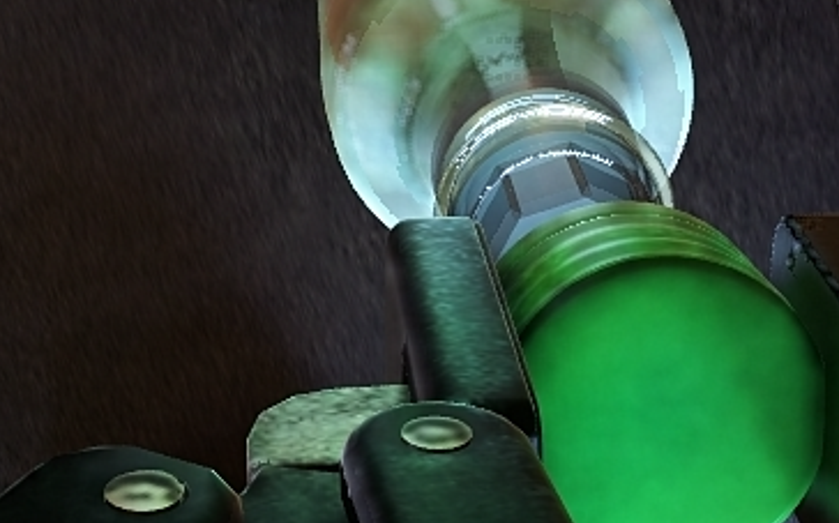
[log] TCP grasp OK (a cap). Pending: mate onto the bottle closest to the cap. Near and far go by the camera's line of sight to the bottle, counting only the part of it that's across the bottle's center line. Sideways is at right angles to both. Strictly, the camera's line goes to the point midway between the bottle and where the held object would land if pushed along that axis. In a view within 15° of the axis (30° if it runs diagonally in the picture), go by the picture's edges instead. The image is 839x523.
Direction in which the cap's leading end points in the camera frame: [0.03, -0.21, 0.98]
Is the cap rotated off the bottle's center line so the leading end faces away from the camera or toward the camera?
Away
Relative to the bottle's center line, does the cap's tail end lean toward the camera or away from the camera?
Toward
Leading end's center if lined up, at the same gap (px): [628, 425]
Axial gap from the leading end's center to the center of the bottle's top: 32.7 mm
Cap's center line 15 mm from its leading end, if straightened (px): [648, 429]
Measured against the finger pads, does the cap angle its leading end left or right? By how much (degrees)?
Left, 0.5°
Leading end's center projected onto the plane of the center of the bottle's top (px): [566, 216]
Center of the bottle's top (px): [576, 281]
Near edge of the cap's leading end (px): [565, 210]
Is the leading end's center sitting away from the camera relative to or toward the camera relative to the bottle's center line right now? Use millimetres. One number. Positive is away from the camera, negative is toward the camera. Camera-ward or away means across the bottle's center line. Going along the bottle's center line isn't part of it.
-6.9
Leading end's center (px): [618, 350]
